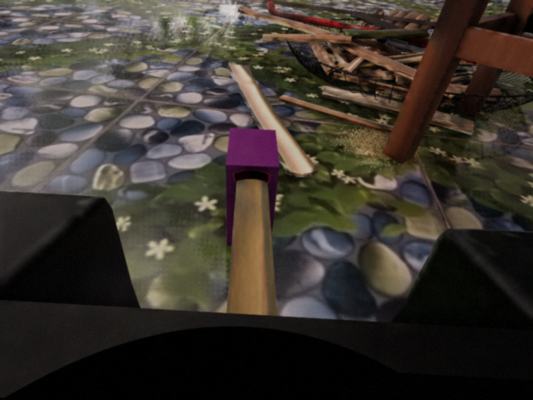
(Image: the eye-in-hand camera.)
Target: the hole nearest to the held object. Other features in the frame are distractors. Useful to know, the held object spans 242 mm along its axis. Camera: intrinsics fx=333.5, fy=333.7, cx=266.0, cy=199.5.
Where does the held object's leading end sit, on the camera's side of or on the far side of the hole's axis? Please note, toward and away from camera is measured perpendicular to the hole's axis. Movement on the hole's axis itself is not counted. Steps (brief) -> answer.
Leading end at [252, 183], hole at [252, 176]
Gap along the axis ≈ 4.6 mm
Pushed straight in, it lands at [252, 179]
Its miss has a component of 3.2 px away from the camera
Scale that way ≈ 1.14 px/mm
Offset = 3.2 / 1.14 = 2.8 mm
Final answer: Far side

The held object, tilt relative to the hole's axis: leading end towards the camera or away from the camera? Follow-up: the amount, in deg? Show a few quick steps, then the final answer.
If it were straight, the held object would be seen about 36° from end-on
It's seen about 31° from end-on
Its back end leans 36 - 31 = 5° towards the camera, so its leading end points away from the camera
Final answer: Away, 5 deg

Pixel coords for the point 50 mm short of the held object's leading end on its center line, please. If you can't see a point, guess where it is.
[252, 227]

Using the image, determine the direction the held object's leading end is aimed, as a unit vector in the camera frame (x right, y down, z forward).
[-0.03, -0.56, 0.83]

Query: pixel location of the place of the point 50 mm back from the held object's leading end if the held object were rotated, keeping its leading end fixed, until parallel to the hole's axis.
[251, 232]
